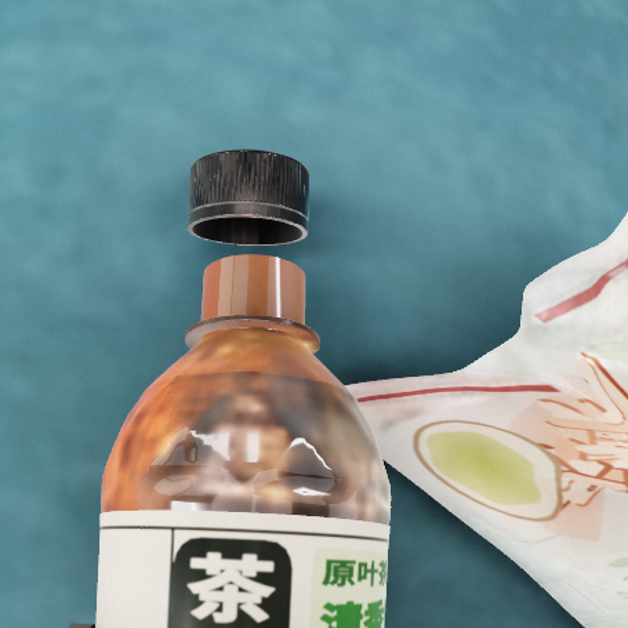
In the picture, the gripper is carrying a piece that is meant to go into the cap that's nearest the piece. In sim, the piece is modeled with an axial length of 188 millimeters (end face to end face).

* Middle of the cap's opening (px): [247, 231]
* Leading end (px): [254, 276]
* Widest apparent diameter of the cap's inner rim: 110 px
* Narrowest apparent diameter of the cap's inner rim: 27 px
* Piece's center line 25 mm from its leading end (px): [251, 372]
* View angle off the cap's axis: 75°
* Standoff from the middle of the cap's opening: 11.4 mm
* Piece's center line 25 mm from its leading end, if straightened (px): [250, 376]
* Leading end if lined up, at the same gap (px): [245, 276]
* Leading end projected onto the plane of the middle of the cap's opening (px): [256, 232]

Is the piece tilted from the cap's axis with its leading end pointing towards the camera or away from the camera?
Away

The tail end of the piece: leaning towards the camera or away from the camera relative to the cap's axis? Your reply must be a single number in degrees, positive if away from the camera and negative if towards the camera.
-14

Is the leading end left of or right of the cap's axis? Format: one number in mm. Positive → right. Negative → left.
2.2

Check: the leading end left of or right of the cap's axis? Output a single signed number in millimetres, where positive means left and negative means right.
-2.2

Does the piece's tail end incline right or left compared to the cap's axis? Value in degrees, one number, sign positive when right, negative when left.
0
